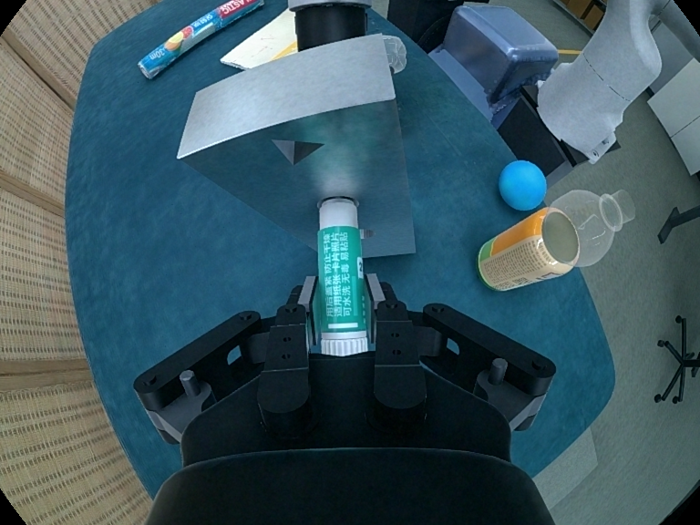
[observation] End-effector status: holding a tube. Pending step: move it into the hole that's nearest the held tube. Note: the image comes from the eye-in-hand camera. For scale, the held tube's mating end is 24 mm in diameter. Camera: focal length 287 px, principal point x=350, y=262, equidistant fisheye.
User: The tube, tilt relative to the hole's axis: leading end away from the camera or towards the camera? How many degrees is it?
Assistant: towards, 1°

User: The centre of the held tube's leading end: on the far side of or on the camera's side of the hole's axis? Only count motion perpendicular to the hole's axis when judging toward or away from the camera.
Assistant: camera's side

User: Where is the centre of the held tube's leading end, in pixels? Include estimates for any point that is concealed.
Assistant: x=337, y=204

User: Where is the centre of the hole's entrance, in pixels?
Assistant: x=337, y=205

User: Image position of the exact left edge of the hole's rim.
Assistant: x=317, y=205

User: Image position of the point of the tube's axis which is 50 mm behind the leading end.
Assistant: x=341, y=291

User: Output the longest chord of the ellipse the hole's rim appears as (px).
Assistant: 42 px

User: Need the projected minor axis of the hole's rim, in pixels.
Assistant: 17 px

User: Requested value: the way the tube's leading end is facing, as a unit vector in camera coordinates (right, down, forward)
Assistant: [-0.05, -0.98, 0.19]

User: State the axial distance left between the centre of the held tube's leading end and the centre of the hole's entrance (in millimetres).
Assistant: 1.5 mm

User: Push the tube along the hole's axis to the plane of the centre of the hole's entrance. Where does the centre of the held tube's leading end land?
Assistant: x=337, y=202

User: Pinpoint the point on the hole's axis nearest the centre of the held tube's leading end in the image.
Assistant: x=338, y=207
